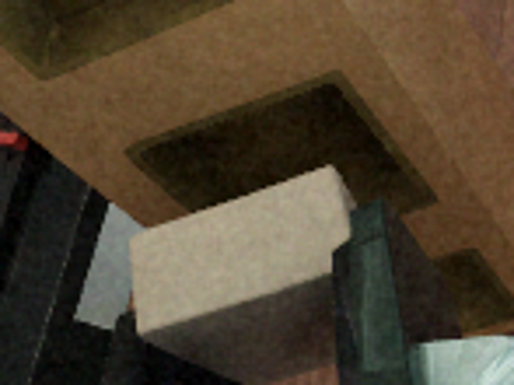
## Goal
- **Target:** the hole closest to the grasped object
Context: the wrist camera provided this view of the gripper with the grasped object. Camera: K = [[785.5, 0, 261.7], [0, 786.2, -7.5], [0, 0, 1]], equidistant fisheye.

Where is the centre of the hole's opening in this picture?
[284, 179]
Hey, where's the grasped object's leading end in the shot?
[264, 249]
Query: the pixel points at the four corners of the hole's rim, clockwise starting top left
[132, 152], [332, 81], [427, 201], [248, 251]
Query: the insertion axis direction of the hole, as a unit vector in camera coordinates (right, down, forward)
[0.04, -0.67, 0.75]
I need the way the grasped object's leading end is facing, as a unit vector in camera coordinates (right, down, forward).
[-0.16, -0.64, 0.75]
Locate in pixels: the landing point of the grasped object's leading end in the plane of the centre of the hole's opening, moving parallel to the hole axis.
[267, 174]
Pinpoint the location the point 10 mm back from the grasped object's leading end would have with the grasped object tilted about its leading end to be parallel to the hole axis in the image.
[261, 311]
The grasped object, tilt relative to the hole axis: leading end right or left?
Left
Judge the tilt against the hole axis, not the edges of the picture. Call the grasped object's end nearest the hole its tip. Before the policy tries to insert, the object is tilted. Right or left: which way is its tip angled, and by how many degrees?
Left, 11.5 degrees
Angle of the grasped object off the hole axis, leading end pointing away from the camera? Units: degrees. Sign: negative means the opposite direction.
1.2
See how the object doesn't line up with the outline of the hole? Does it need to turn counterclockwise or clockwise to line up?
counterclockwise
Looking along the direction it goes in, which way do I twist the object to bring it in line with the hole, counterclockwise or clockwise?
Twist it 9.8° counterclockwise.
